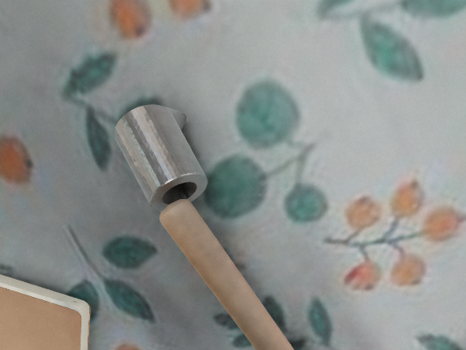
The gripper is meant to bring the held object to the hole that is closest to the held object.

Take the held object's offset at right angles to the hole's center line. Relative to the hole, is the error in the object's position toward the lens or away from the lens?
Toward the lens

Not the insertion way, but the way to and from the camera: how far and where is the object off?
2.0 mm too close to the camera

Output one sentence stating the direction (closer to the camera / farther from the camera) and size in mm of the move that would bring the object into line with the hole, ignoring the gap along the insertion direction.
Move it 2.0 mm farther from the camera.

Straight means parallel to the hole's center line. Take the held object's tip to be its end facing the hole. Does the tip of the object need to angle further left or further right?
Further right

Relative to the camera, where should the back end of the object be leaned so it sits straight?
Toward the camera

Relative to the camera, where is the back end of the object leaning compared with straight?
Away from the camera

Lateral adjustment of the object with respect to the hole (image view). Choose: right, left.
Right
